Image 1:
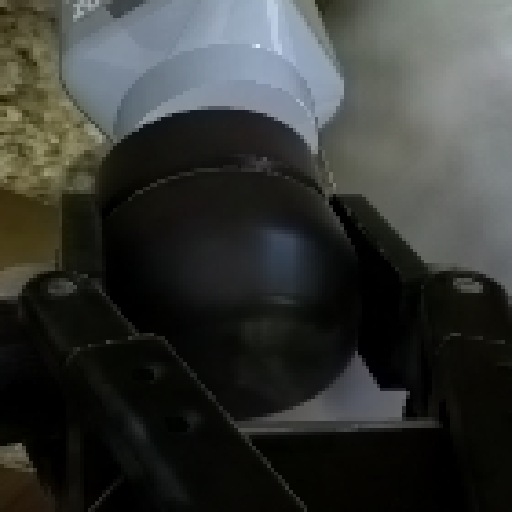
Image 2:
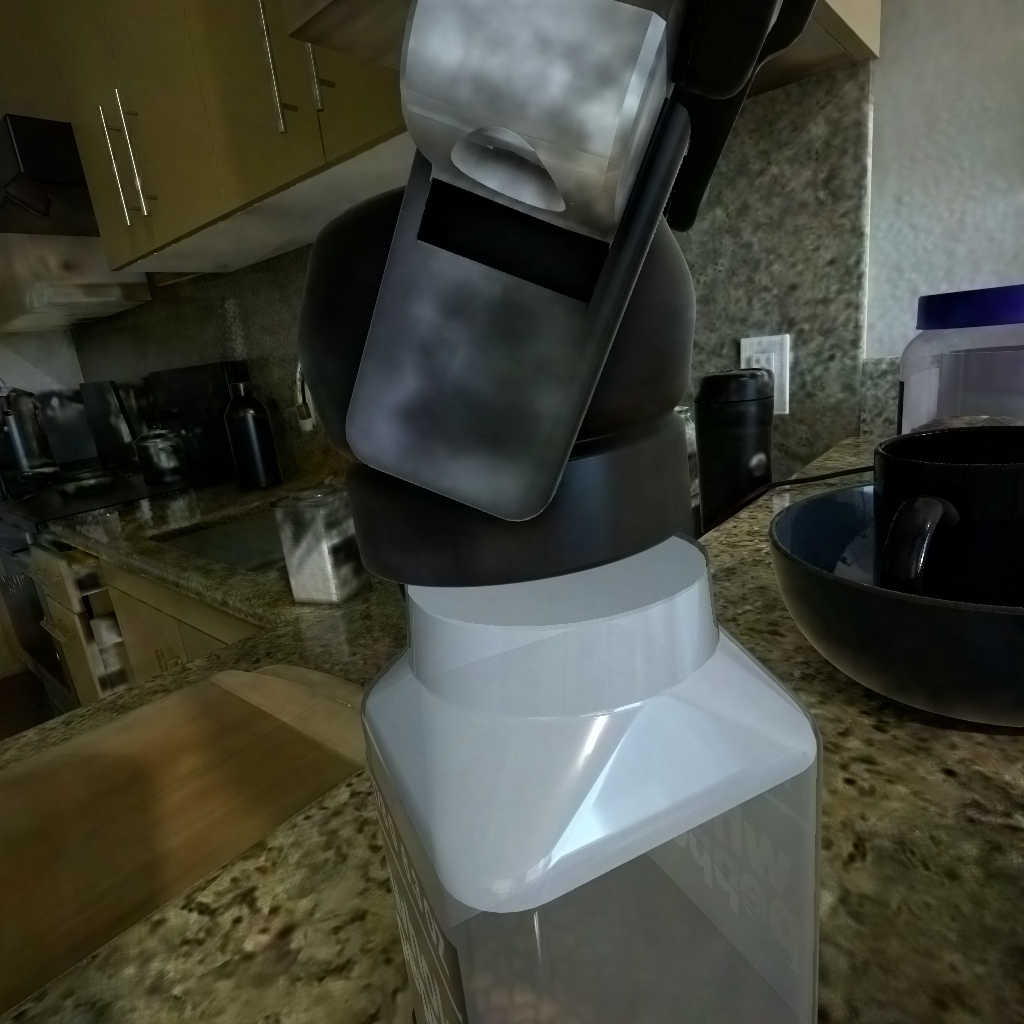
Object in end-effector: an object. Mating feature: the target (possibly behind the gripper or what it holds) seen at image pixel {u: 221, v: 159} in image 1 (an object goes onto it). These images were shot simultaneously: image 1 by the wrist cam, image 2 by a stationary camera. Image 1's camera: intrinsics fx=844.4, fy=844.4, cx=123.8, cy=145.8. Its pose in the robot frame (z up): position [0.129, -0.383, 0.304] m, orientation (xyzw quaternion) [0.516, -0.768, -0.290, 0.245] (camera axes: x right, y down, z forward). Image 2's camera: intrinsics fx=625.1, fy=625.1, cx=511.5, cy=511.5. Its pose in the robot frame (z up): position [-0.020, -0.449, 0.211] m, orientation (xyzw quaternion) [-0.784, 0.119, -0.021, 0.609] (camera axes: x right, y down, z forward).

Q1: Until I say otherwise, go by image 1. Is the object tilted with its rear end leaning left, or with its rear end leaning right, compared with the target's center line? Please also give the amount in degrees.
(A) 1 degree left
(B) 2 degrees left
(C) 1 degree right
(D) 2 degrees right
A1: B

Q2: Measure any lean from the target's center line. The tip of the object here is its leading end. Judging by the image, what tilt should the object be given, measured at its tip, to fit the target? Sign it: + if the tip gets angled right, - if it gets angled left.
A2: -2°

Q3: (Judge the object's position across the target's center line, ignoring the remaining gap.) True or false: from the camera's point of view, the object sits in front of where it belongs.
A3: False

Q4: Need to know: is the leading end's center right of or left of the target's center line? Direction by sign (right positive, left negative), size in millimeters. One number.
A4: -4.7

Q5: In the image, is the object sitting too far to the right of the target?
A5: No

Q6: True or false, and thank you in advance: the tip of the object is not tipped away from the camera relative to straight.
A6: True

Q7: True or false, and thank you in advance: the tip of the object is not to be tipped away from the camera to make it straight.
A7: False
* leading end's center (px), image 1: [204, 186]
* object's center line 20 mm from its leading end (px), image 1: [216, 265]
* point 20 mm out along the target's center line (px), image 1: [237, 232]
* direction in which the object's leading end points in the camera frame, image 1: [-0.06, -0.73, 0.68]
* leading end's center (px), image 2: [525, 529]
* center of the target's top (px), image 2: [553, 560]
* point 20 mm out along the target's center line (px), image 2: [538, 419]
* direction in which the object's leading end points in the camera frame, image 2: [0.15, 0.96, 0.23]
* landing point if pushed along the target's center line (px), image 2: [527, 552]
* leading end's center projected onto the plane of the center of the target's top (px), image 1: [201, 173]
